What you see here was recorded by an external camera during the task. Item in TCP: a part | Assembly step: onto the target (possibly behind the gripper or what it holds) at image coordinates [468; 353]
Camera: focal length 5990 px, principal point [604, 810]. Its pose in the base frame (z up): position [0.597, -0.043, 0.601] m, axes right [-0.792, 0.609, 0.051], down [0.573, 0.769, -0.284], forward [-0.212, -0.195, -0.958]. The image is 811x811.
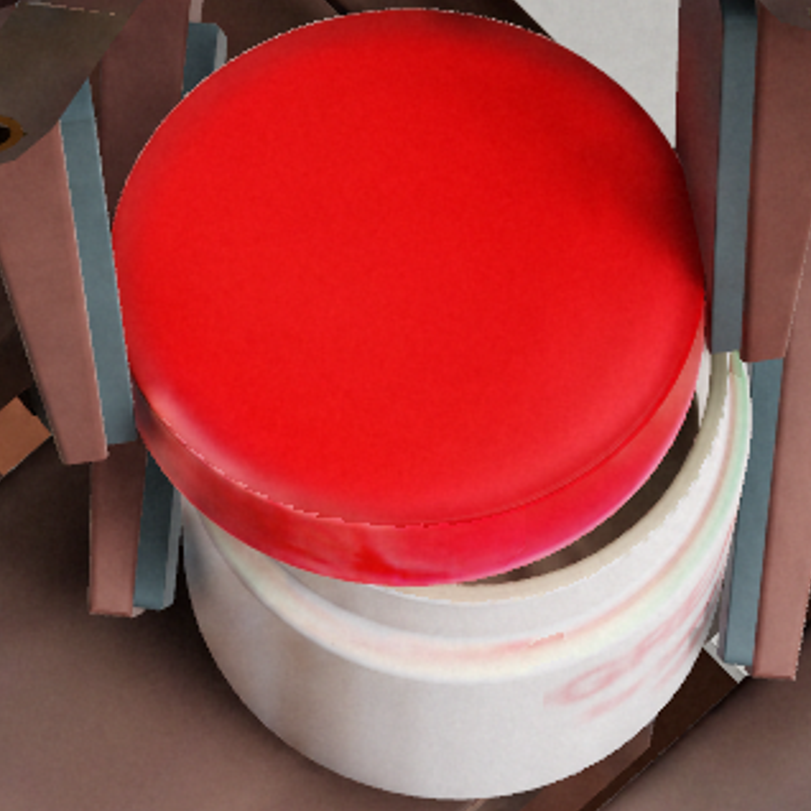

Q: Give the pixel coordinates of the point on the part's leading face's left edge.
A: [117, 314]
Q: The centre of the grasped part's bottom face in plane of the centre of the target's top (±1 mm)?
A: No
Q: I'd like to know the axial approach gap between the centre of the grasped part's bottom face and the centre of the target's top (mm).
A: 9.2 mm
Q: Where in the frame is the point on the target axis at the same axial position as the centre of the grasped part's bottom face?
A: [471, 319]
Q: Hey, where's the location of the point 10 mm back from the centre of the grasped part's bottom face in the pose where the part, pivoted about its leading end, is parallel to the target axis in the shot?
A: [412, 288]
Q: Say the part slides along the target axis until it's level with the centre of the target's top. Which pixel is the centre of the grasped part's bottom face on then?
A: [408, 361]
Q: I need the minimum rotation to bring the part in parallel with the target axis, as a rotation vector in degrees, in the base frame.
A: [-8, 3, 0]
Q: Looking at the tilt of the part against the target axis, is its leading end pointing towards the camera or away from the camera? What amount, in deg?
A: Towards, 8 degrees
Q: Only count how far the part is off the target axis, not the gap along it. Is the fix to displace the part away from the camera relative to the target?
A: Yes
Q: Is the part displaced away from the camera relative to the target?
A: No
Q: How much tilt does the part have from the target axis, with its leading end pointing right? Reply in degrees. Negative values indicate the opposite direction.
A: 3
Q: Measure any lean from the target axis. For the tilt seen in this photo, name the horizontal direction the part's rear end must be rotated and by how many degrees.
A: Right, 3°
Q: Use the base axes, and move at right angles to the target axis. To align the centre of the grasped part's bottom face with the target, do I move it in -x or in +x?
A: -x
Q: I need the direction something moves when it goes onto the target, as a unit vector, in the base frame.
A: [0.00, 0.00, -1.00]
